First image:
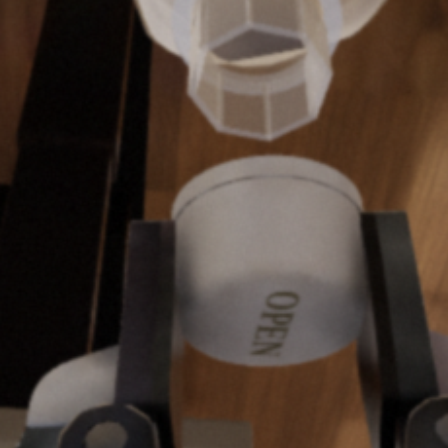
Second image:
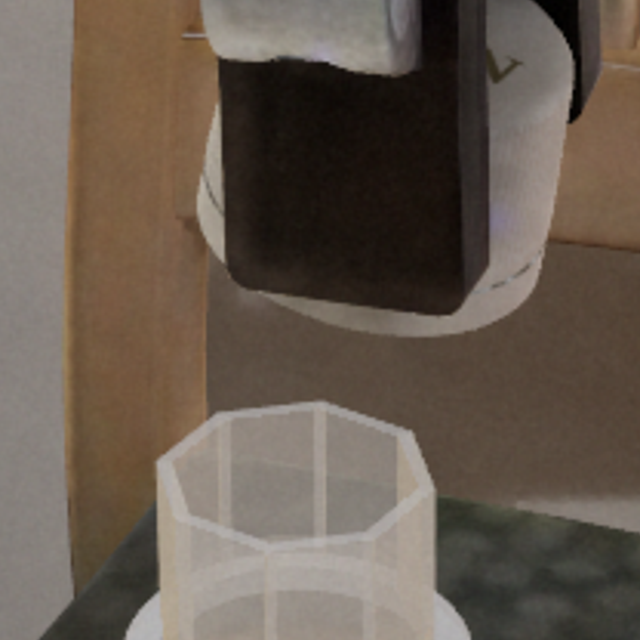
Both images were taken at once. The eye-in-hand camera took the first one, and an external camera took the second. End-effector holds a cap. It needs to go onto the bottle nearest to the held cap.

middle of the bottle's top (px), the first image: (259, 84)
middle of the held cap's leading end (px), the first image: (267, 213)
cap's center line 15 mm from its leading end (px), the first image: (271, 292)
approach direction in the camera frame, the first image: [-0.02, -0.70, 0.71]
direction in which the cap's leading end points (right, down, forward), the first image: [-0.03, -0.83, 0.56]
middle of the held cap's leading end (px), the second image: (367, 234)
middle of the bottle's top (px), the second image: (294, 475)
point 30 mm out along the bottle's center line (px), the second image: (290, 189)
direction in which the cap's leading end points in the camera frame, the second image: [-0.13, 0.81, 0.58]
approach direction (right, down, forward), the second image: [0.05, 0.85, 0.53]
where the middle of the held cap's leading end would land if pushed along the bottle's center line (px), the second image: (369, 485)
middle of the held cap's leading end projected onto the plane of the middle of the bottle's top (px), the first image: (262, 116)
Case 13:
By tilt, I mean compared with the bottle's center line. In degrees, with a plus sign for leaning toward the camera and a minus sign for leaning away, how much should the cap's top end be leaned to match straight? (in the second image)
-3°
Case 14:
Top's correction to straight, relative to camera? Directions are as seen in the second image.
3° away from the camera.
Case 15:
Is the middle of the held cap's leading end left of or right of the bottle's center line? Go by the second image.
right
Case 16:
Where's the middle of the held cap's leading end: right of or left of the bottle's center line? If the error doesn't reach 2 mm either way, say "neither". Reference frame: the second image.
right
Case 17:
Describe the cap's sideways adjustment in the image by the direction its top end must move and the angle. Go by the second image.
Left, 11°
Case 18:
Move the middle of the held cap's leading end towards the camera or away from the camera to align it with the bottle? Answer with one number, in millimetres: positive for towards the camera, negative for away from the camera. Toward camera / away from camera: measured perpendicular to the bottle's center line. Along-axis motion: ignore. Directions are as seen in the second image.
-1.7
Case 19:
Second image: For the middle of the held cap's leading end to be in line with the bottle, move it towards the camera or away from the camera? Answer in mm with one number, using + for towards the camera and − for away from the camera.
-1.7
